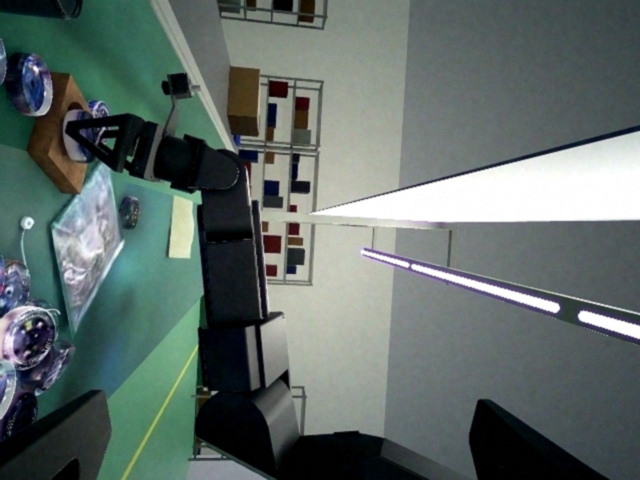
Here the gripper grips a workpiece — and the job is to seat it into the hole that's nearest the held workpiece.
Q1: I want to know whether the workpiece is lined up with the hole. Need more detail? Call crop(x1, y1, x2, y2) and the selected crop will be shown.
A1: crop(0, 90, 120, 210)
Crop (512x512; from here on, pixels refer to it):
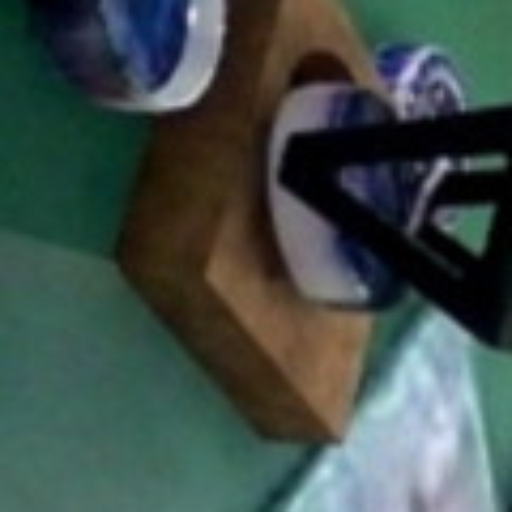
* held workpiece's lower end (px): [318, 200]
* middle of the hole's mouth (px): [329, 168]
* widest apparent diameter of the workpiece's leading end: 223 px
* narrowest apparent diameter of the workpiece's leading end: 92 px
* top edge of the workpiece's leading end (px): [307, 87]
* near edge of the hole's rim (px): [276, 162]
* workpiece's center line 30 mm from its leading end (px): [428, 202]
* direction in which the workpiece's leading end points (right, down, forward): [-0.99, 0.01, -0.12]
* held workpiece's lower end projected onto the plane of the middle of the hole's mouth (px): [298, 198]
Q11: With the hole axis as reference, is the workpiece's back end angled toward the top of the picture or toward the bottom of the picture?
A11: up
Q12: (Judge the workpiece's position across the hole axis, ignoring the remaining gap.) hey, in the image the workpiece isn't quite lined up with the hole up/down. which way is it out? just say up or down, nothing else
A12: down
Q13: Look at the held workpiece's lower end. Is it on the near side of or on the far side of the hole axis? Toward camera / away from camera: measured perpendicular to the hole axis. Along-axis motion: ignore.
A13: near side
